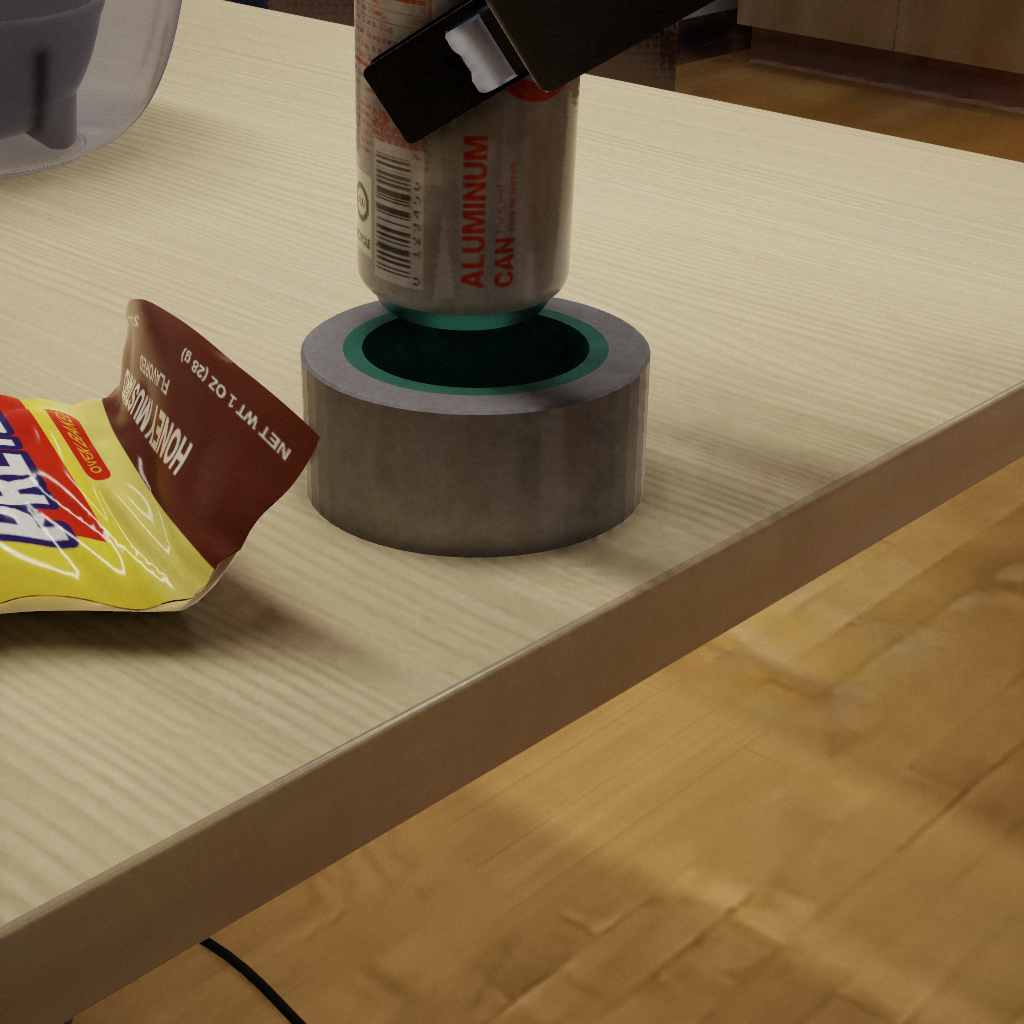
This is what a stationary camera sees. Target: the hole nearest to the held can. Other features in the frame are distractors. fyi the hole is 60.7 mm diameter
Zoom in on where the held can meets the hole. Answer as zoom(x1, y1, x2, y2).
zoom(290, 20, 760, 490)
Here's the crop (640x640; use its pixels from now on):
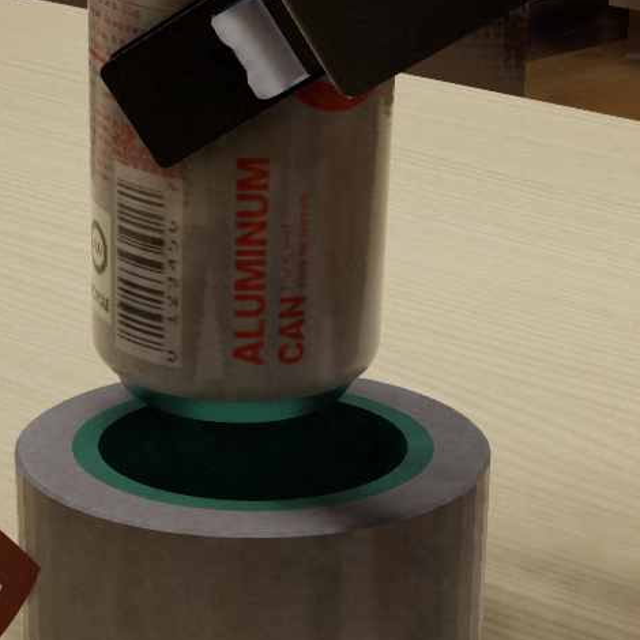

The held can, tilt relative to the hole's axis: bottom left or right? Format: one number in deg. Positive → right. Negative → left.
-1.4

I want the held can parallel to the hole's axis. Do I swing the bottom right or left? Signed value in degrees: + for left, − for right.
-1.4

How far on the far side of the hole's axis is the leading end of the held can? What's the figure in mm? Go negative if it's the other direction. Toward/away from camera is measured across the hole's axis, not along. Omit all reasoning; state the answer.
17

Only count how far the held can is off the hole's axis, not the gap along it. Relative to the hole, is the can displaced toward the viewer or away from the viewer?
Away from the viewer

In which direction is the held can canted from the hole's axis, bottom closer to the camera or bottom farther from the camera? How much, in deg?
farther, 4.0°

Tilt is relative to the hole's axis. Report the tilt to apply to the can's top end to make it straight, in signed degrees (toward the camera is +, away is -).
-4.0°
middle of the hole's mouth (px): (253,443)
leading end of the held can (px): (235,377)
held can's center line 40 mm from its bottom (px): (239,185)
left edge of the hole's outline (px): (98,442)
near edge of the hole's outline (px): (253,501)
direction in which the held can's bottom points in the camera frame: [-0.04, 0.87, 0.50]
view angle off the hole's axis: 69.5°
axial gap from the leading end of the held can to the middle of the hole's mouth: 8 mm
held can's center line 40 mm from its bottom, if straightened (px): (235,181)
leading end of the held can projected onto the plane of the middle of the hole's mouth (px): (235,414)
